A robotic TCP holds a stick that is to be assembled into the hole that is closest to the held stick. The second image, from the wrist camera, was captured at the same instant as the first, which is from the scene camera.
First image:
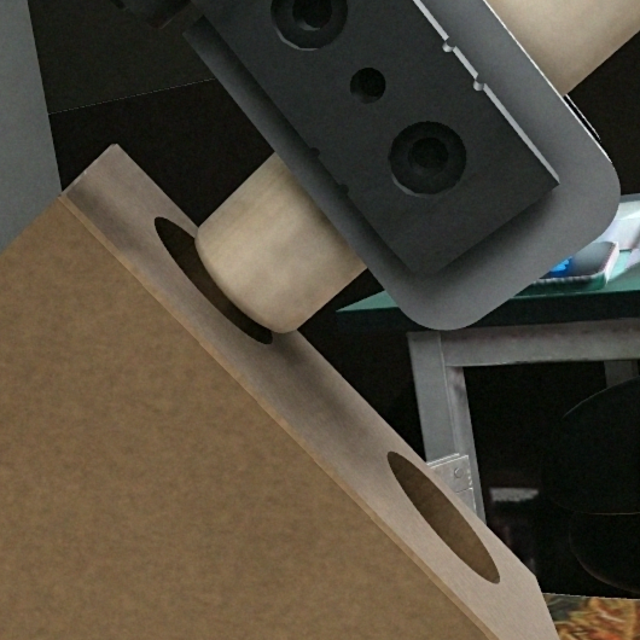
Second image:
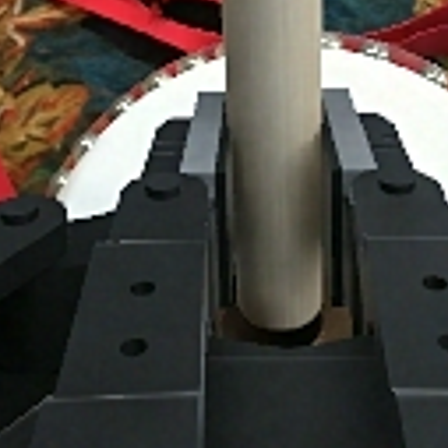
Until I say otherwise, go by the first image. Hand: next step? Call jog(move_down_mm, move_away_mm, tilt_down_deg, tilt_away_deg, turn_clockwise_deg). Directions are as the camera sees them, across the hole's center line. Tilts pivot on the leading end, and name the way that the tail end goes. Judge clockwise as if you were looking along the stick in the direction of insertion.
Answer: jog(-2.3, 1.9, 1, 6, 0)
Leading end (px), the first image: (239, 285)
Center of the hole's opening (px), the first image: (214, 279)
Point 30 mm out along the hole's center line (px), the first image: (428, 82)
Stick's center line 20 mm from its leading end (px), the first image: (380, 155)
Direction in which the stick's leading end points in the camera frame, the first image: [-0.66, 0.63, 0.40]
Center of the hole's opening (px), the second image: (270, 324)
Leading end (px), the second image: (279, 305)
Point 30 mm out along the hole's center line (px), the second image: (248, 175)
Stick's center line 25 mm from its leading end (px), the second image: (276, 183)
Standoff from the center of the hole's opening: 2 mm
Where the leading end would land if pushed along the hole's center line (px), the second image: (280, 314)
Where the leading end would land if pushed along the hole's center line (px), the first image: (225, 297)
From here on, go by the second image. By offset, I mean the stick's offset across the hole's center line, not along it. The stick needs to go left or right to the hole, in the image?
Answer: Left
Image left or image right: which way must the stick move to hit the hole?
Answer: Image left
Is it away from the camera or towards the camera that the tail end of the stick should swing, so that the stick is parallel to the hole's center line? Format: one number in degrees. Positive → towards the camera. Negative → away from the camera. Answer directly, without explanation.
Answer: -1
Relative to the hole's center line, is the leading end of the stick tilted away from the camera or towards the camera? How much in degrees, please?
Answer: 1° away
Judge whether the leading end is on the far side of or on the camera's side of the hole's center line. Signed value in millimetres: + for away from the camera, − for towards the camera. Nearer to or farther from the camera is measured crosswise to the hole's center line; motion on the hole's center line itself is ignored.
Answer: 2
